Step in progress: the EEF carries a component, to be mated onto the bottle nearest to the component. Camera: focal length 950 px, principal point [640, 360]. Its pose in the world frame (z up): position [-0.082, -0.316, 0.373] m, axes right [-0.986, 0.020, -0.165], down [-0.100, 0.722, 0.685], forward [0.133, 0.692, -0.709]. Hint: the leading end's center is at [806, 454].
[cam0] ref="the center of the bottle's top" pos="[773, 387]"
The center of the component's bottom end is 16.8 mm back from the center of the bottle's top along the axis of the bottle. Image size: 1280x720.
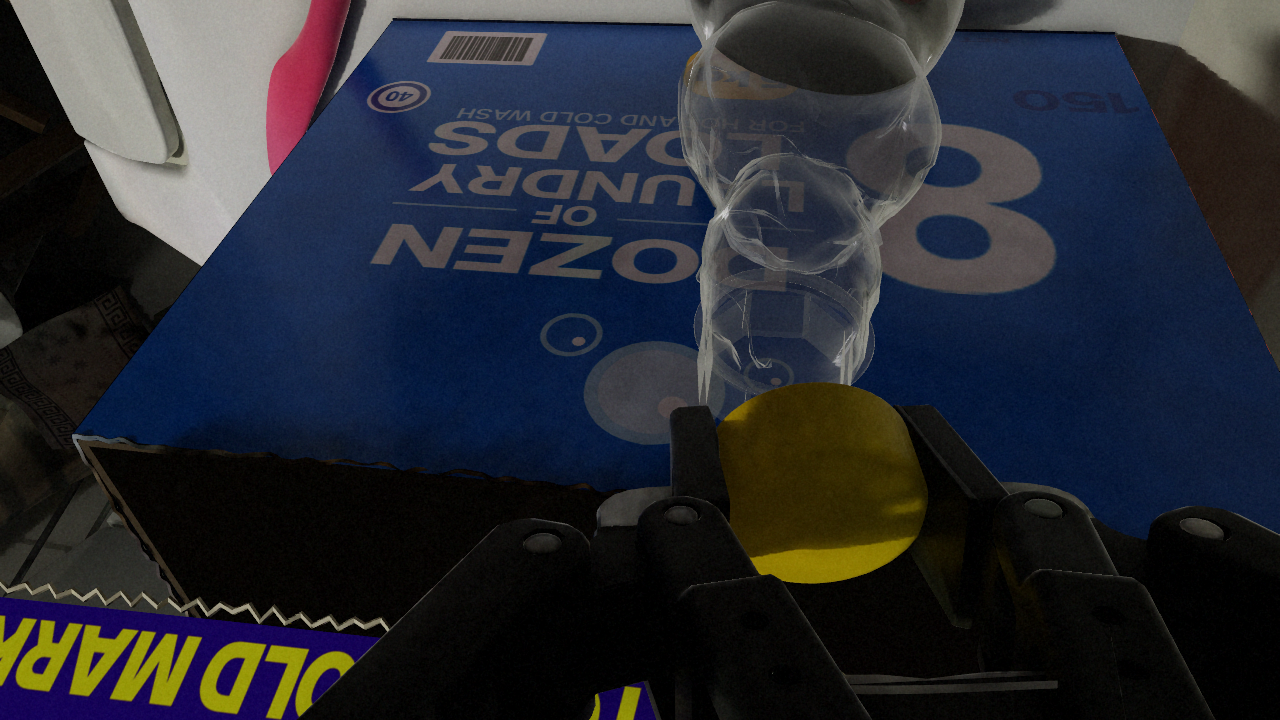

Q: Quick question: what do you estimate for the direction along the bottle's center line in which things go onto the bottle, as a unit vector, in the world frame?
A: [0.00, 0.00, -1.00]
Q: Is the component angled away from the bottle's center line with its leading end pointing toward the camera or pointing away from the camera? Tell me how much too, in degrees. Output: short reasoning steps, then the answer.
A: Leading end at [806, 454]
10 mm back along its center line: [816, 498]
If it were straight, that would be at [804, 500]
The difference has a component of 1.9 px toward the camera
At about 3.78 px/mm, that's 1.9 / 3.78 = 0.5 mm
Its back end leans asin(0.5 / 10) = 3° that way, so its leading end points away from the camera
Answer: Away, 3°
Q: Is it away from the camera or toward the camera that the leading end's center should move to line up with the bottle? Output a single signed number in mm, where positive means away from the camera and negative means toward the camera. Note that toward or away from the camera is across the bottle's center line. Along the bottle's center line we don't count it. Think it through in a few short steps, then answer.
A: Leading end at [806, 454], bottle at [773, 387]
Gap along the axis ≈ 16.8 mm
Pushed straight on, it lands at [810, 386]
Its miss has a component of 3.9 px toward the camera
Scale that way ≈ 3.78 px/mm
Offset = 3.9 / 3.78 = 1.0 mm
Answer: +1.0
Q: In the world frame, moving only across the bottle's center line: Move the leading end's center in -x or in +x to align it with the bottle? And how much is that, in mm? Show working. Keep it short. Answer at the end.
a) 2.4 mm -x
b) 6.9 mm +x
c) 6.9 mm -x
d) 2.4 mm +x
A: Move right ≈ -6.9 mm, along [-1.00, -0.04, 0.00]
Move away from the camera ≈ 1.0 mm, along [-0.04, 1.00, 0.00]
x: -6.9 × -1.0 + 1.0 × -0.04 = 6.9 mm
Answer: b
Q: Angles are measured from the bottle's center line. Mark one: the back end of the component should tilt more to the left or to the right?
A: left
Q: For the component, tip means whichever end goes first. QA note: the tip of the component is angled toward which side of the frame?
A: Left
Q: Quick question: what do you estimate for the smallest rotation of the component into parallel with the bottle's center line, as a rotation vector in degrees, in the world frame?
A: [-3, 11, 0]
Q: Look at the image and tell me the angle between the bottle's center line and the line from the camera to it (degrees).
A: 45°
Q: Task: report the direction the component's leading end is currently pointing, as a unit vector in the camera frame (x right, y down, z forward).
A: [-0.03, -0.65, 0.76]
